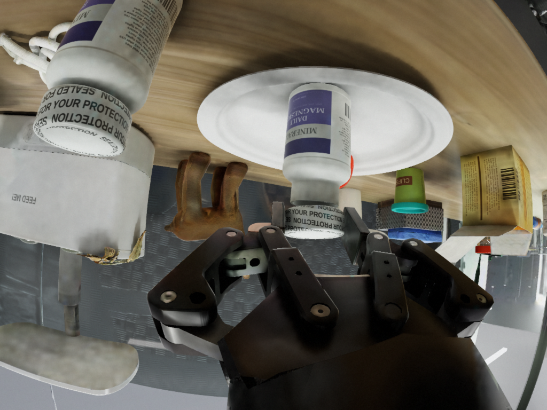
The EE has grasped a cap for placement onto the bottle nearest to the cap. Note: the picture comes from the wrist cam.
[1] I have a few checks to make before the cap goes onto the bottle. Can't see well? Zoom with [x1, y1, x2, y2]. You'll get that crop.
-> [270, 160, 370, 260]
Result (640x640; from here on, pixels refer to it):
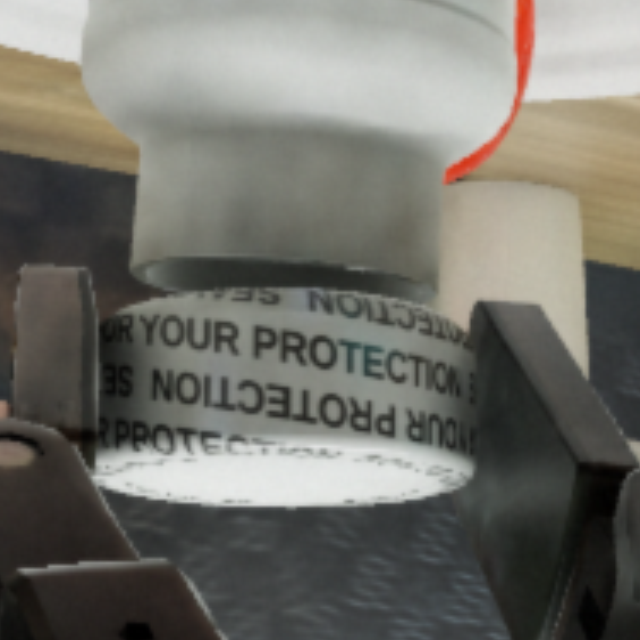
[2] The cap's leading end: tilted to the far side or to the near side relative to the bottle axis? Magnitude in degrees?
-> 6° to the far side
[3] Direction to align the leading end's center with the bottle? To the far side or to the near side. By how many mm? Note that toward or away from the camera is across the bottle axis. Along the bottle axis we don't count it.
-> Hard to tell from this view: probably between 2.0 mm to the near side and 8.0 mm to the far side. A closer look or another angle would help.
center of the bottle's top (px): x=283, y=285
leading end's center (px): x=279, y=333
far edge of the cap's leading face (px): x=277, y=373
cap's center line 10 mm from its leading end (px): x=278, y=430
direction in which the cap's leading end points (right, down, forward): [0.04, -0.97, 0.25]
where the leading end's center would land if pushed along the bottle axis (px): x=283, y=282
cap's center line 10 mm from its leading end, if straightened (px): x=271, y=431
